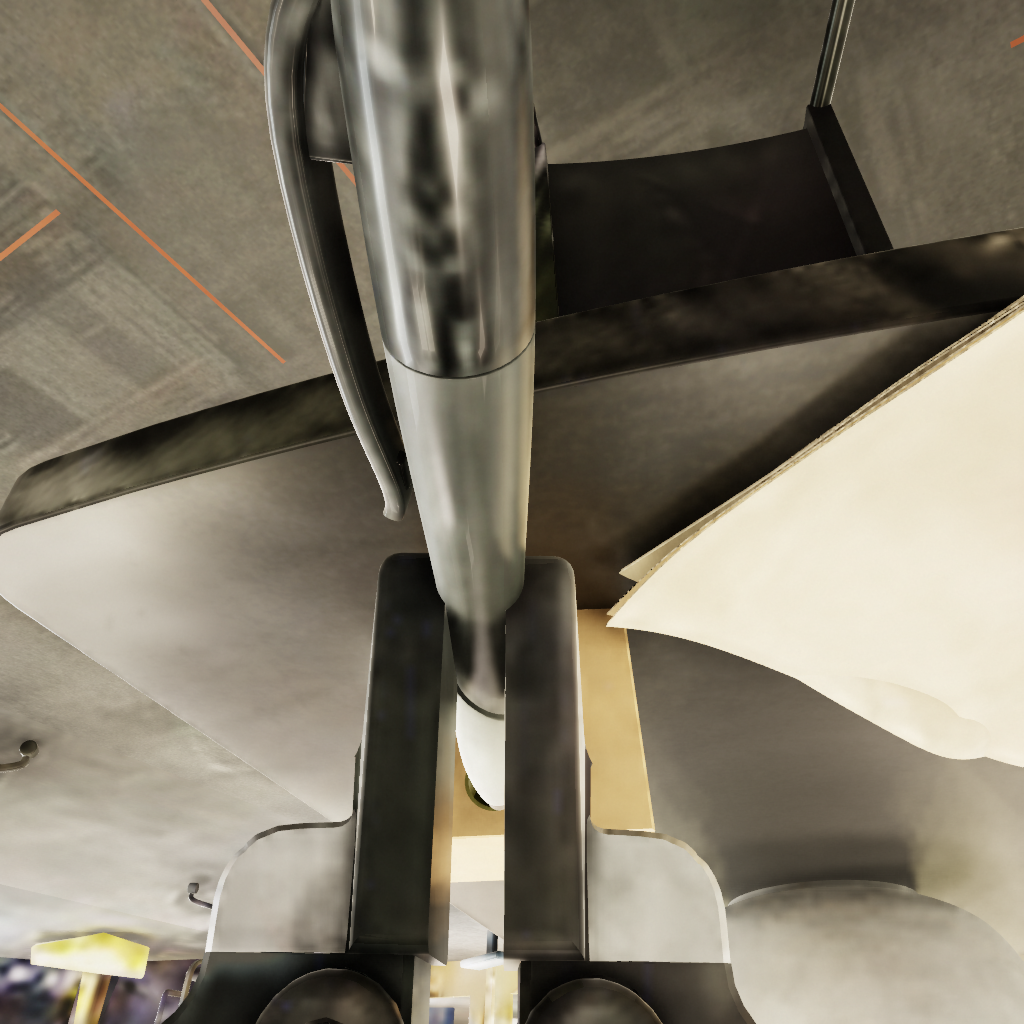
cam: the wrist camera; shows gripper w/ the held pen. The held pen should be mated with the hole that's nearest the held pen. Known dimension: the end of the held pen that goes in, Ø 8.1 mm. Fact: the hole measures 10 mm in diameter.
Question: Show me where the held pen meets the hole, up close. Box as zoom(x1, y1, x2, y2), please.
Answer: zoom(390, 710, 610, 930)
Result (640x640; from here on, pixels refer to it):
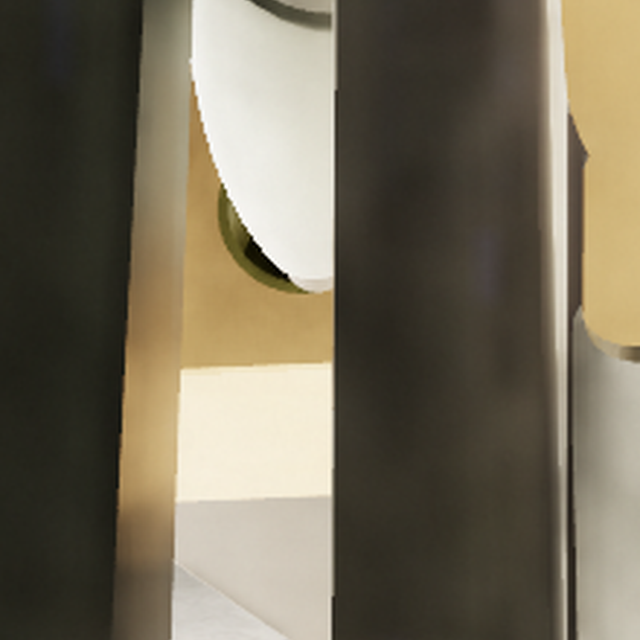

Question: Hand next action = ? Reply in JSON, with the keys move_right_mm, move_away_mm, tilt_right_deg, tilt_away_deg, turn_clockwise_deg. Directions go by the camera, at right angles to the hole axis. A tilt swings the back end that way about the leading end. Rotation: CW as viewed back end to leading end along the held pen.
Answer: {"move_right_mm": -0.5, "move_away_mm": 5.7, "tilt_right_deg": 0, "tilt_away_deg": 3, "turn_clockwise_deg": 0}
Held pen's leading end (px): x=317, y=260
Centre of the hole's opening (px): x=304, y=205
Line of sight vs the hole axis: 20 deg
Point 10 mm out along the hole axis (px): x=298, y=148
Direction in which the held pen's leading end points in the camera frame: [0.01, 0.58, 0.82]
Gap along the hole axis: 5.9 mm
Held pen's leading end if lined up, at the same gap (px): x=301, y=172
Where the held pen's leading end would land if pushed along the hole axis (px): x=320, y=291
